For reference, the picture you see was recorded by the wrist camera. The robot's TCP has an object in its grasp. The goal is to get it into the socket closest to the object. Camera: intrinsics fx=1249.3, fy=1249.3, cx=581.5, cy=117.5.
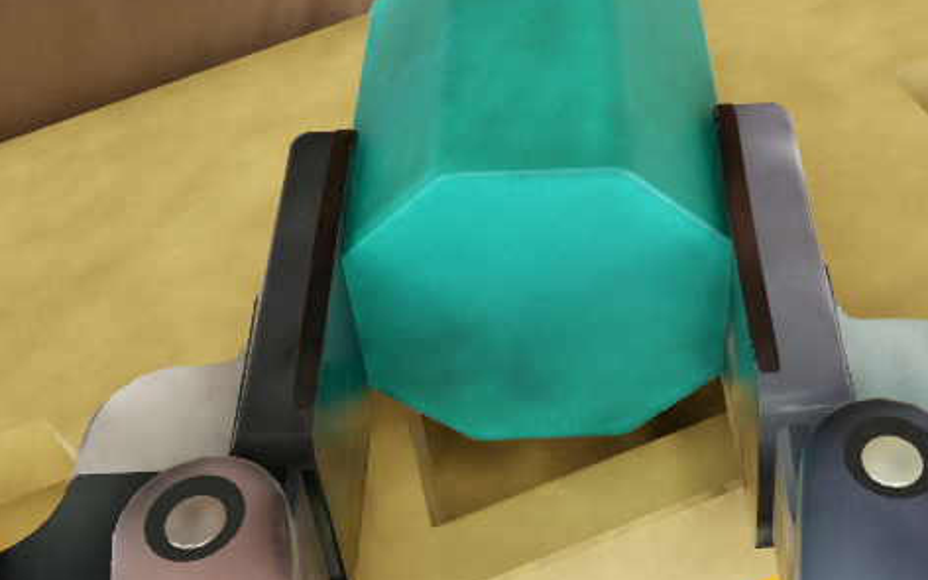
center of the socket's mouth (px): x=560, y=319
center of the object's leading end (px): x=547, y=288
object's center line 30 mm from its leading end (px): x=538, y=85
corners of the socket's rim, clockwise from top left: x=373, y=267, x=657, y=160, x=793, y=384, x=431, y=529
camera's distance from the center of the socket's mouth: 14.8 cm
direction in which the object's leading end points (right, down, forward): [0.01, 0.76, 0.65]
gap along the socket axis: 5 mm
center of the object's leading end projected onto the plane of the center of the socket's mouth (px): x=557, y=318
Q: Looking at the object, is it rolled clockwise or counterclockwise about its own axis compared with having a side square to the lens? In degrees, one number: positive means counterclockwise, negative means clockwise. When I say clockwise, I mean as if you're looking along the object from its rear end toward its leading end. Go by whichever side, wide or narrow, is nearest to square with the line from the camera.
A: -1
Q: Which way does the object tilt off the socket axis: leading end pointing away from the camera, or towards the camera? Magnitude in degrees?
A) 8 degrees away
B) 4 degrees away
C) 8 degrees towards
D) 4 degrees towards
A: A
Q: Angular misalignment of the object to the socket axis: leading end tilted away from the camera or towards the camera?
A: away
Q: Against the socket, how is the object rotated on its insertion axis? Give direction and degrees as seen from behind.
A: Clockwise 15°
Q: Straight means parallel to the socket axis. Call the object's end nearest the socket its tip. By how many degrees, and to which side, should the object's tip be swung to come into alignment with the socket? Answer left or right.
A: 11 degrees, right
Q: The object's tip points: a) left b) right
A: a
